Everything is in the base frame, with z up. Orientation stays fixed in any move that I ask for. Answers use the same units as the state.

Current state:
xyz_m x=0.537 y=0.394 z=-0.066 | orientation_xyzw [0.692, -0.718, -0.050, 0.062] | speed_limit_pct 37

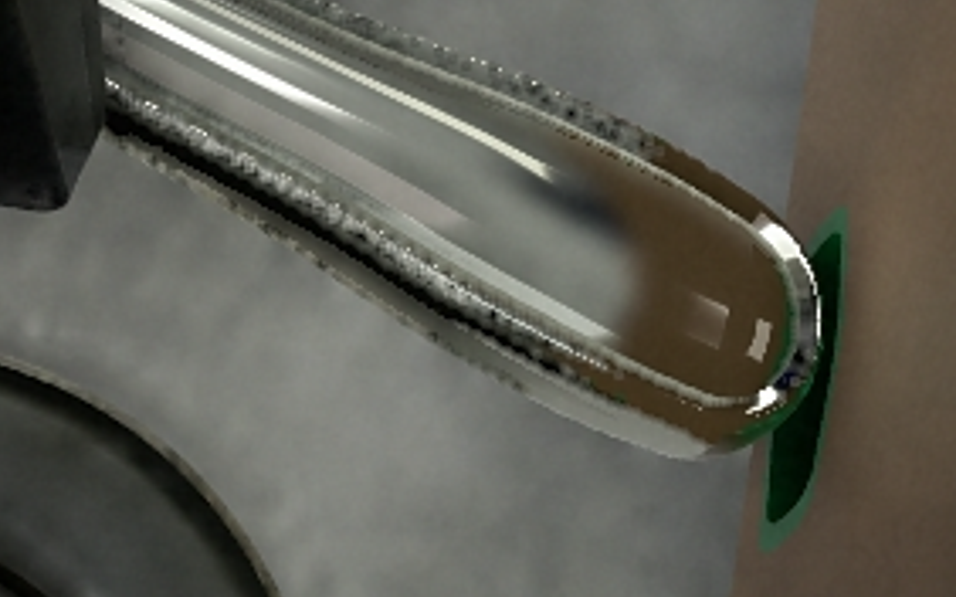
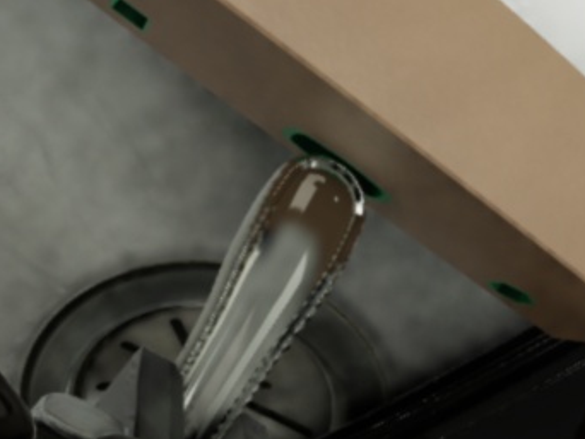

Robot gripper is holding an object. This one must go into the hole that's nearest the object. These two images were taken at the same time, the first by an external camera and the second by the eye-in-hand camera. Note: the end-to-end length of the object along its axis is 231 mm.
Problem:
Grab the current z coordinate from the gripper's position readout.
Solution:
-0.066 m
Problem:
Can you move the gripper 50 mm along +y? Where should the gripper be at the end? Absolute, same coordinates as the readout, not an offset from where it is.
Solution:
x=0.537 y=0.444 z=-0.066
